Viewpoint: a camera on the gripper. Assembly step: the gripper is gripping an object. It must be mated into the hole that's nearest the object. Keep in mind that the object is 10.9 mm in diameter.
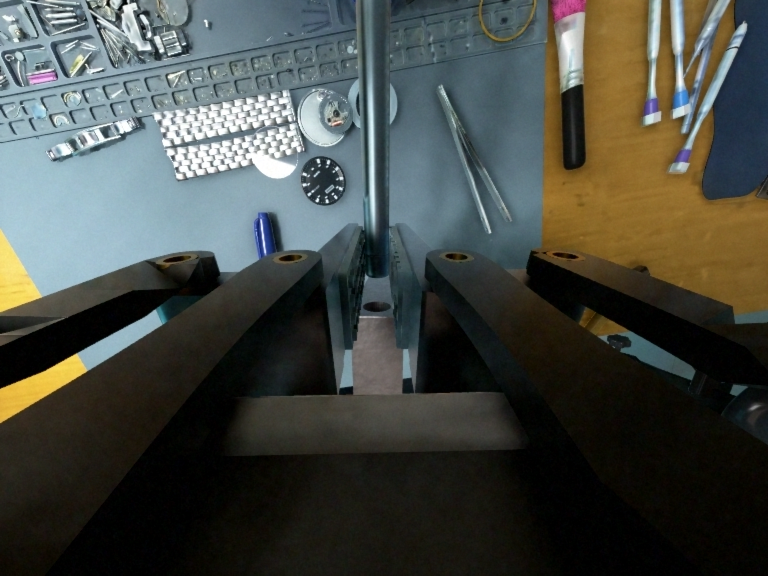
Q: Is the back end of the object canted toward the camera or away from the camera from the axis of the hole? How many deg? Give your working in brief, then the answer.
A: Leading end at [377, 274]
50 mm back along its center line: [375, 152]
If it were straight, that would be at [376, 155]
The difference has a component of 3.7 px toward the camera
At about 0.6 px/mm, that's 3.7 / 0.6 = 6.2 mm
Its back end leans asin(6.2 / 50) = 7° that way, so its leading end points away from the camera
=> Toward, 7 degrees
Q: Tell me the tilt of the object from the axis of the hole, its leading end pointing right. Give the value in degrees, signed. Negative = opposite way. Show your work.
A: Leading end at [377, 274]
50 mm back along its center line: [375, 152]
If it were straight, that would be at [376, 155]
The difference has a component of 0.8 px left
At about 2.53 px/mm, that's 0.8 / 2.53 = 0.3 mm
Its back end leans asin(0.3 / 50) = 0° that way
=> 0
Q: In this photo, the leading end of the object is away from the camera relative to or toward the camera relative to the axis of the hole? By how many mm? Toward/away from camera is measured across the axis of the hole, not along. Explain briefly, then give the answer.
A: Leading end at [377, 274], hole at [376, 306]
Gap along the axis ≈ 16.3 mm
Pushed straight in, it lands at [377, 306]
Its miss has a component of 0.0 px away from the camera
Scale that way ≈ 0.76 px/mm
Offset = 0.0 / 0.76 = 0.0 mm
=> 0.0 mm
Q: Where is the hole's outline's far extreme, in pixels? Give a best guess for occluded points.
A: [376, 301]
